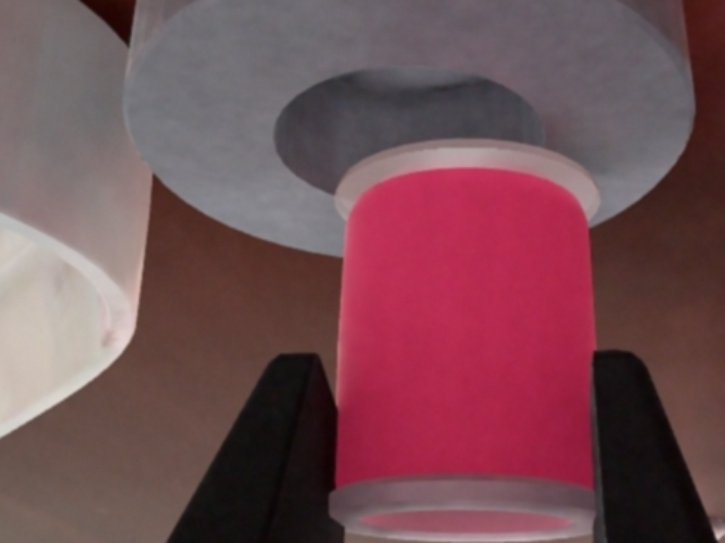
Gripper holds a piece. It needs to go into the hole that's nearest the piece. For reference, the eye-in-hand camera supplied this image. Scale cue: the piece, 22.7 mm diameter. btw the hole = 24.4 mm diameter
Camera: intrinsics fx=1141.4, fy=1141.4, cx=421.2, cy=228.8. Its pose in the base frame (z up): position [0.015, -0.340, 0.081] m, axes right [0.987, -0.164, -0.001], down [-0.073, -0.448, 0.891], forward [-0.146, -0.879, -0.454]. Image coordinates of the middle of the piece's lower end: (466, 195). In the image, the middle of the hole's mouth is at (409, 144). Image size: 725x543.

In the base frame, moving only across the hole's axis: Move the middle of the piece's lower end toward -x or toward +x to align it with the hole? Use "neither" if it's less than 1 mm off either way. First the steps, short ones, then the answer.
Move to the right ≈ -5.0 mm, along [0.99, -0.15, 0.00]
Move further from the camera ≈ 1.7 mm, along [-0.15, -0.99, 0.00]
x: -5.0 × 0.99 + 1.7 × -0.15 = -5.2 mm
So: -x
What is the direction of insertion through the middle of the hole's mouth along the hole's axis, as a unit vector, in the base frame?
[0.00, 0.00, -1.00]
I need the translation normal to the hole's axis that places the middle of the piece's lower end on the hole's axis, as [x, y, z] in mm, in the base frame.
[-5.2, -1.0, 0.0]
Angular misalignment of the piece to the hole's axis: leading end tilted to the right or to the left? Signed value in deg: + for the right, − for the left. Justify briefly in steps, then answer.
Leading end at (466, 195)
20 mm back along its center line: (466, 425)
If it were straight, that would be at (470, 419)
The difference has a component of 4.1 px to the left
At about 12.65 px/mm, that's 4.1 / 12.65 = 0.3 mm
Its rear end leans asin(0.3 / 20) = 1° that way, so its leading end points to the right
So: 1
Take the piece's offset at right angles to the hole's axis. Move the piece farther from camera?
Yes
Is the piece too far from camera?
No
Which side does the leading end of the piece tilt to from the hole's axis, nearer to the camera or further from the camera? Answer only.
Nearer
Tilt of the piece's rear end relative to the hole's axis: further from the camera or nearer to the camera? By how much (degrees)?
Further, 5°
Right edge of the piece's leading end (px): (599, 196)
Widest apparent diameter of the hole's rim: 272 px
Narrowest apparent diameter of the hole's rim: 142 px
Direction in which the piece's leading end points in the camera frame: [0.02, -0.93, 0.37]
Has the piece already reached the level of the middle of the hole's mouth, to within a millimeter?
No
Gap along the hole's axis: 6.3 mm
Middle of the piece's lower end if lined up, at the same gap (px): (409, 205)
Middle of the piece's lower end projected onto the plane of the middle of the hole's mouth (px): (465, 133)
